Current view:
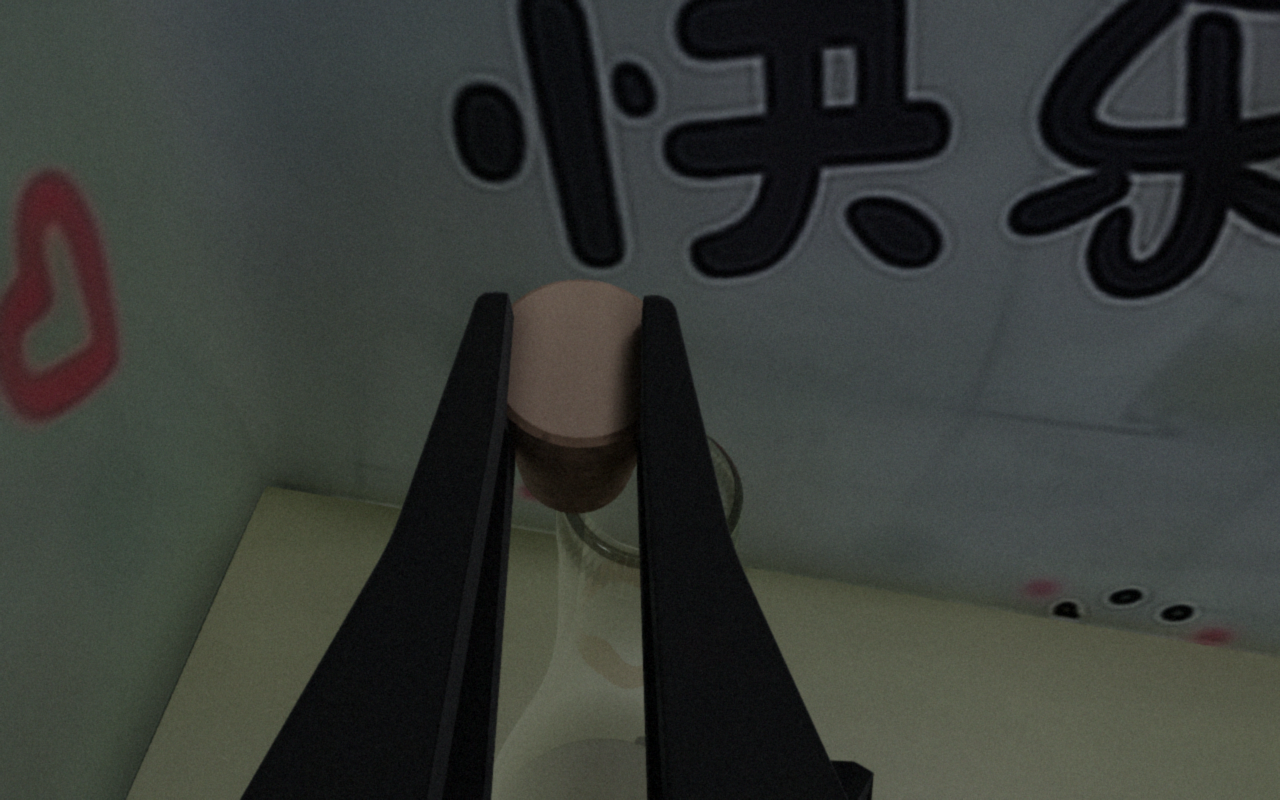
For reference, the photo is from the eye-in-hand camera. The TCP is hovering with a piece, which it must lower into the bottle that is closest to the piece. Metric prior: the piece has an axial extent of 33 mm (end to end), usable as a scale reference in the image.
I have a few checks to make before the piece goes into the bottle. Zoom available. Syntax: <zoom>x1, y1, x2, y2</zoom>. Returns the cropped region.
<zoom>280, 170, 790, 680</zoom>
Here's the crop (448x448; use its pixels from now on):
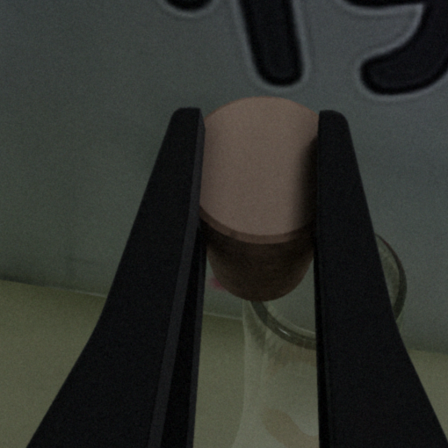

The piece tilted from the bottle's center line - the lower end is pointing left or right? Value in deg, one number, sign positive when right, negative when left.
-1

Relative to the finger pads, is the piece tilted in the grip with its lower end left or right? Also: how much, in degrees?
2° left

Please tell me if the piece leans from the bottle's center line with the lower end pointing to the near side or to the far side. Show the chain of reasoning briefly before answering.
If it were straight, the piece would be seen about 34° from end-on
It's seen about 22° from end-on
Its back end leans 34 - 22 = 12° to the near side, so its lower end points to the far side
Answer: Far side

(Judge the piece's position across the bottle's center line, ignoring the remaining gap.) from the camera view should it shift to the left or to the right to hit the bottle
to the right

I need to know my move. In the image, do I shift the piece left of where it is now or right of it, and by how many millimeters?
Right of it, 11.8 mm

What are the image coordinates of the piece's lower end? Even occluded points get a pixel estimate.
(259, 256)

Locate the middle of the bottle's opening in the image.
(327, 276)

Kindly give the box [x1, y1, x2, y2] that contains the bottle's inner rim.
[263, 224, 391, 332]

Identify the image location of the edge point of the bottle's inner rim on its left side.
(263, 271)

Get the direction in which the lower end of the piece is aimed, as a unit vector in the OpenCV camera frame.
[-0.07, 0.43, 0.90]

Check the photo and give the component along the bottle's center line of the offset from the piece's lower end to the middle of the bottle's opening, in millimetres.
5.0

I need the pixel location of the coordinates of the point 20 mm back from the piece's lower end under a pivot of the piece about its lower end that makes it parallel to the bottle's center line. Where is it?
(261, 182)

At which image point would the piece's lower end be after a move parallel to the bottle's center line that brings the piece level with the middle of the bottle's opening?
(259, 272)
